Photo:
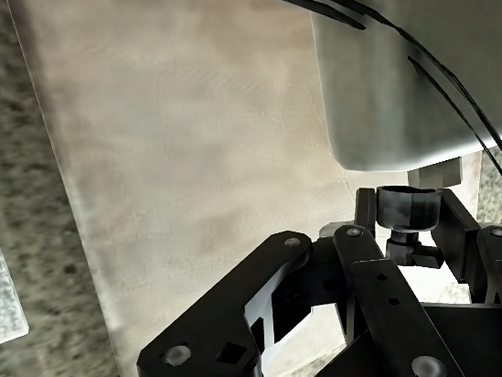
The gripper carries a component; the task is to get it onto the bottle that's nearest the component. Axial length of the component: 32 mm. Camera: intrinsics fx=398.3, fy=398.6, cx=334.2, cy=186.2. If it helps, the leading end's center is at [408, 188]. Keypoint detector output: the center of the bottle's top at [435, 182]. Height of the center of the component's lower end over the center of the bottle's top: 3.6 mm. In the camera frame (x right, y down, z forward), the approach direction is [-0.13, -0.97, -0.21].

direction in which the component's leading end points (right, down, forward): [0.05, -0.99, -0.15]
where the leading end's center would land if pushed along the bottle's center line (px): [407, 179]
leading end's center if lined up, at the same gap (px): [436, 192]
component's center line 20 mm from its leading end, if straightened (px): [413, 235]
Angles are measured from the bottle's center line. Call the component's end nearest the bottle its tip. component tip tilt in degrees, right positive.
9.8
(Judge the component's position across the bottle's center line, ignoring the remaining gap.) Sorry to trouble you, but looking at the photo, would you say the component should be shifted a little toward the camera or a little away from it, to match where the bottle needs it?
toward
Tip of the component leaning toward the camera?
No
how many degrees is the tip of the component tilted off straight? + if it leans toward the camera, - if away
-5.3°
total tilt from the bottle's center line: 11.1 degrees
